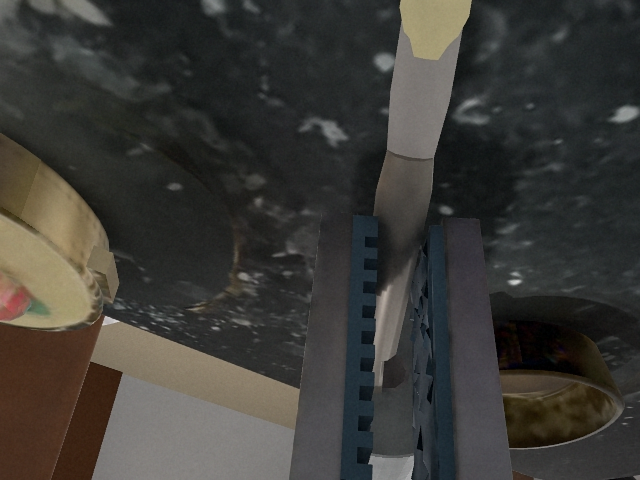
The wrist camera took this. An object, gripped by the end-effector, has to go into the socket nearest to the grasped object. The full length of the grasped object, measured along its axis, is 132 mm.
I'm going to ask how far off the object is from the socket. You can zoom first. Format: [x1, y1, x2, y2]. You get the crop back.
[270, 300, 440, 470]
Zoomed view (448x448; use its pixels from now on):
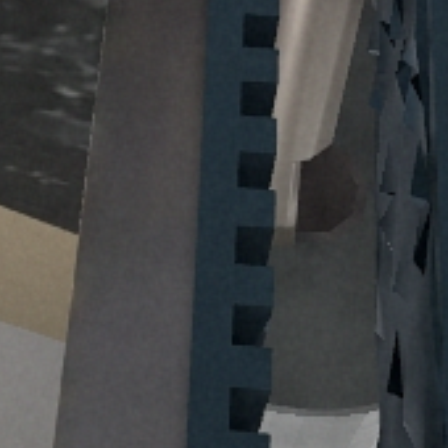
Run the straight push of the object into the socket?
No. Swing the object's rear end 4 degrees nearer to the camera, pivoting on its leading end. Move the object 3 mm to the right and 8 mm further from the camera. Then guide it straight in.
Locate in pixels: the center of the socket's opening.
(306, 187)
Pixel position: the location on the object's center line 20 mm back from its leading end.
(282, 136)
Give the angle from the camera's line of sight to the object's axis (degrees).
26 degrees
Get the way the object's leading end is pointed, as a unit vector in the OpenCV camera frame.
[-0.01, 0.64, 0.76]
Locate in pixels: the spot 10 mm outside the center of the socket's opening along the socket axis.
(317, 146)
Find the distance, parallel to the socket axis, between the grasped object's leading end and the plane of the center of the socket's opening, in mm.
4 mm
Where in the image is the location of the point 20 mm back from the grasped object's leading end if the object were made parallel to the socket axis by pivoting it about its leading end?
(285, 152)
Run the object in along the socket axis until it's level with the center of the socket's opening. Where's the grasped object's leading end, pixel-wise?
(261, 250)
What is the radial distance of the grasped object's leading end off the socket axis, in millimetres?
8 mm
